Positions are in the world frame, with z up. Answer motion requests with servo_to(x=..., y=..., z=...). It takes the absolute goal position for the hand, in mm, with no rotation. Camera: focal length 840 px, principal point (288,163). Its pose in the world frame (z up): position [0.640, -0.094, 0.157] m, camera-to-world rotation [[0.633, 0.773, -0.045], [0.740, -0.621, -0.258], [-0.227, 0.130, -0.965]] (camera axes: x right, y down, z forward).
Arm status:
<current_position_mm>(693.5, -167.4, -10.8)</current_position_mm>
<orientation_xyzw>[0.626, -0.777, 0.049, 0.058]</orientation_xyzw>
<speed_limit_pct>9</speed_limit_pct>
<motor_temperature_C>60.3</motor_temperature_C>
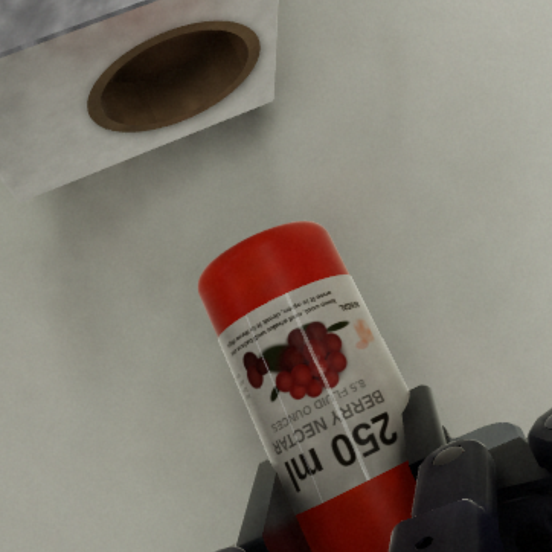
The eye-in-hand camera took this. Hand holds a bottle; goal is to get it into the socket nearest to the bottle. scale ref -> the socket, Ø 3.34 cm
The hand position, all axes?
(693.5, -167.4, -10.8)
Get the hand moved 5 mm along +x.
servo_to(x=698.5, y=-167.4, z=-10.8)
